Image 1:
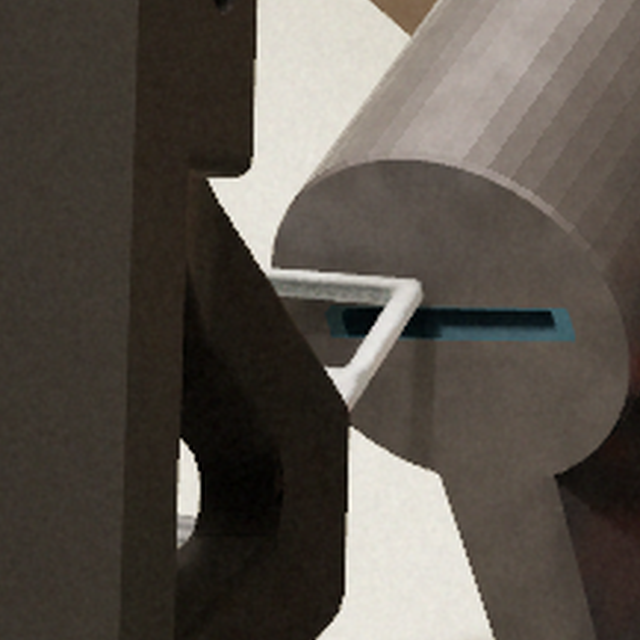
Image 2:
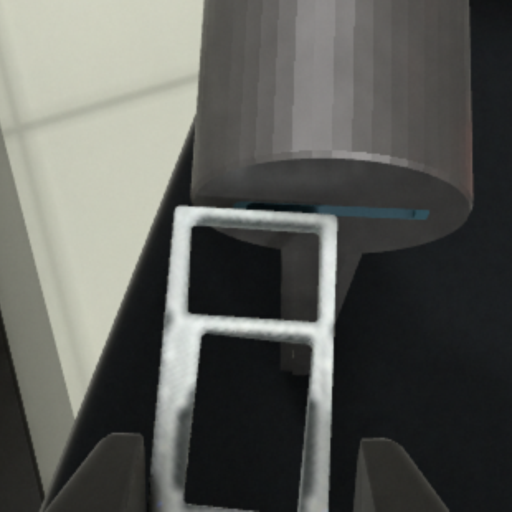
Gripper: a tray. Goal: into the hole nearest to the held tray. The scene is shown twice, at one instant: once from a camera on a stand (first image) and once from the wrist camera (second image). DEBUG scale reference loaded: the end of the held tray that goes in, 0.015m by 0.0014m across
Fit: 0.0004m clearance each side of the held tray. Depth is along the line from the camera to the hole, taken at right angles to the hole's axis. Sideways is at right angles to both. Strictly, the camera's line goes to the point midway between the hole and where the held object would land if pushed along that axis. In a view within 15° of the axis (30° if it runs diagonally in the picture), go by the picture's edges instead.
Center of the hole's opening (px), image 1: [448, 323]
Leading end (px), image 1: [324, 277]
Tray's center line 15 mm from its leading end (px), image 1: [234, 411]
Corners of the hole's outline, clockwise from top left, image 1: [339, 307], [551, 310], [559, 339], [347, 336]
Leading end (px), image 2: [256, 210]
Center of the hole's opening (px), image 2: [331, 210]
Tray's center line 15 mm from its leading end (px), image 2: [248, 376]
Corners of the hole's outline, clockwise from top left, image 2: [246, 202], [416, 210], [413, 218], [246, 210]
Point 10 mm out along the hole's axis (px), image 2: [328, 313]
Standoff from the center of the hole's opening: 2 mm
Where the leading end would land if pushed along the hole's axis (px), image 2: [257, 188]
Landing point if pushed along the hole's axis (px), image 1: [336, 259]

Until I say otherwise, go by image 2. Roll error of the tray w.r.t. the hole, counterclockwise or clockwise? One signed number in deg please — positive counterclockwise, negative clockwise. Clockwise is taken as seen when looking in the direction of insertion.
-5

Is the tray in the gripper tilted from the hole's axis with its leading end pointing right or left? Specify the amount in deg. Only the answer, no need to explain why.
0°

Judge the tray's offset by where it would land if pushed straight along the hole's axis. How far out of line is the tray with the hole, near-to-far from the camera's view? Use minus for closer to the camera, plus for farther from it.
-5 mm

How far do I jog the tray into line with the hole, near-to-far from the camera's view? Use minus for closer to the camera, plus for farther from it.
+5 mm

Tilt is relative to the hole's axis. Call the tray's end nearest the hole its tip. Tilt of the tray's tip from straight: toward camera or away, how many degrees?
Toward, 2°

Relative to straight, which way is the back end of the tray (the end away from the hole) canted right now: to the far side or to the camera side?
Far side

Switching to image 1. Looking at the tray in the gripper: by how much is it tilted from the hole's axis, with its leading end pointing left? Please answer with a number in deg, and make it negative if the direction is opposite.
+1

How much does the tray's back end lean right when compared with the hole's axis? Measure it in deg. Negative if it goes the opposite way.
+1
